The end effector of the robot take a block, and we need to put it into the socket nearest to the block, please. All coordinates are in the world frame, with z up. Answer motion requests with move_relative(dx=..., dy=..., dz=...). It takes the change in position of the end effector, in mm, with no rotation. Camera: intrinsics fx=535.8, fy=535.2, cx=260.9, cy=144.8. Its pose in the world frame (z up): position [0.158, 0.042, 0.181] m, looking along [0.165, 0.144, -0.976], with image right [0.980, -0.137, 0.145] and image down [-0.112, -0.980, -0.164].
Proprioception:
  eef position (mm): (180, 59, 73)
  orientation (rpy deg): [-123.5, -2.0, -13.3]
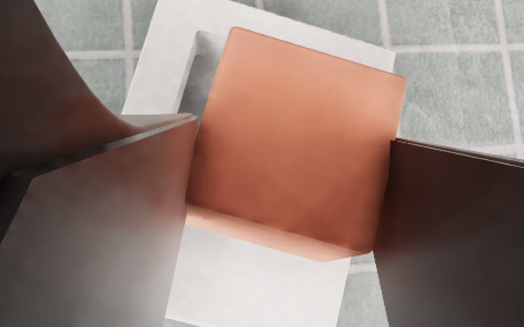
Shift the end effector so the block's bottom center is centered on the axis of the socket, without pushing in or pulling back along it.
move_relative(dx=-3, dy=19, dz=0)
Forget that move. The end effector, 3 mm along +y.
move_relative(dx=0, dy=3, dz=0)
